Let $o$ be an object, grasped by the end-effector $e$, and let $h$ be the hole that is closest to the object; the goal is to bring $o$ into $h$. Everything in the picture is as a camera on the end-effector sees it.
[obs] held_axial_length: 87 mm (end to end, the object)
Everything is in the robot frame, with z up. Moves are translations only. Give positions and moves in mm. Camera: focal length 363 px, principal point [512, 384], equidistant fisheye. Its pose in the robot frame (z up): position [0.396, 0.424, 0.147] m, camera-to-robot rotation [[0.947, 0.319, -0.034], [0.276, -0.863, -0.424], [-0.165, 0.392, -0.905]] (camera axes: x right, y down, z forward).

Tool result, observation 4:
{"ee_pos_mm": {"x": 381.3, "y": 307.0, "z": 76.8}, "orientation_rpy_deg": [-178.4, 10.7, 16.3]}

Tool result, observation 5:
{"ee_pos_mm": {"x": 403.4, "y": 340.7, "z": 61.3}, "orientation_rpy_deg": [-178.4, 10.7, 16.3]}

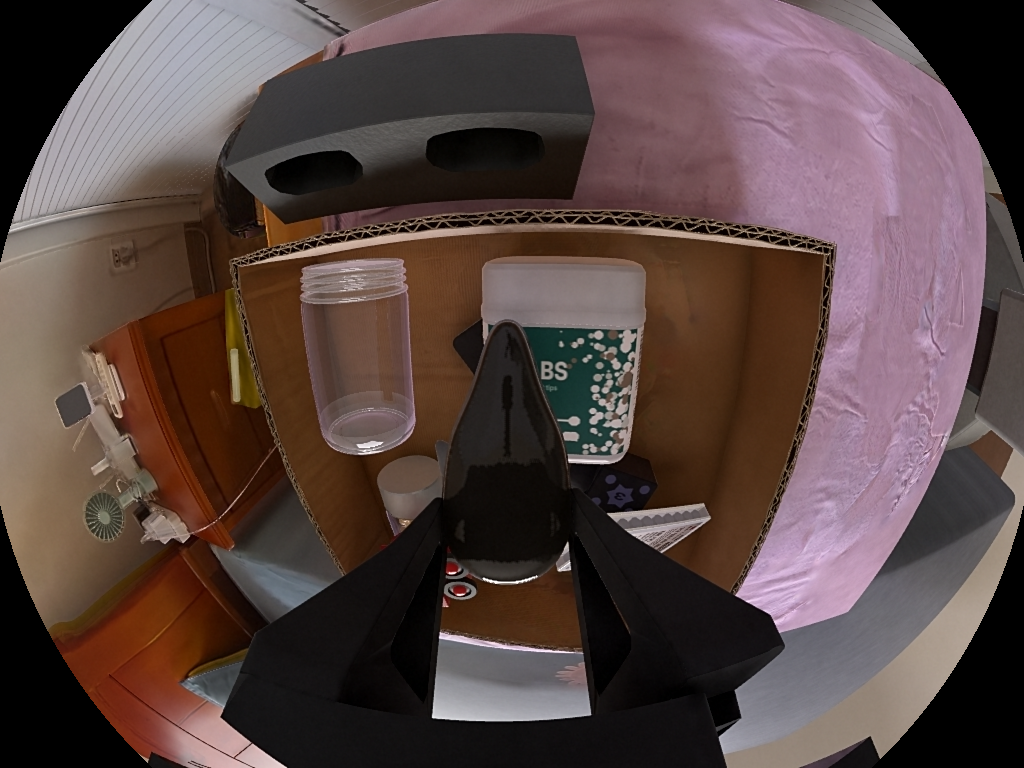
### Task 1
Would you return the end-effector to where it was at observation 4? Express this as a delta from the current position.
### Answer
{"x": -22.1, "y": -33.7, "z": 15.5}
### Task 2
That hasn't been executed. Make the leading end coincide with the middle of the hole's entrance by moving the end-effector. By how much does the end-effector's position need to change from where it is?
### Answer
{"x": -26.6, "y": 50.5, "z": -20.3}
